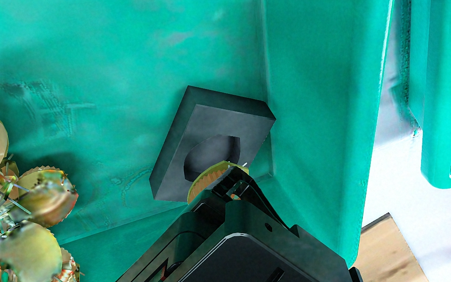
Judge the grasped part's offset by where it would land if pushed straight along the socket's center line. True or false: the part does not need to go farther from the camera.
False
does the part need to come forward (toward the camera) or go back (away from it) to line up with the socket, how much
back, 5 mm
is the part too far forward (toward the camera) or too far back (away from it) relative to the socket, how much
too far forward, 5 mm
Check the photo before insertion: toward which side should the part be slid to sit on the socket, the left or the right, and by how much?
The right, 2 mm
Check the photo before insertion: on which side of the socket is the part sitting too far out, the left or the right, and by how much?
The left, 2 mm
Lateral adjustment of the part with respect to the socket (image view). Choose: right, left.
Right
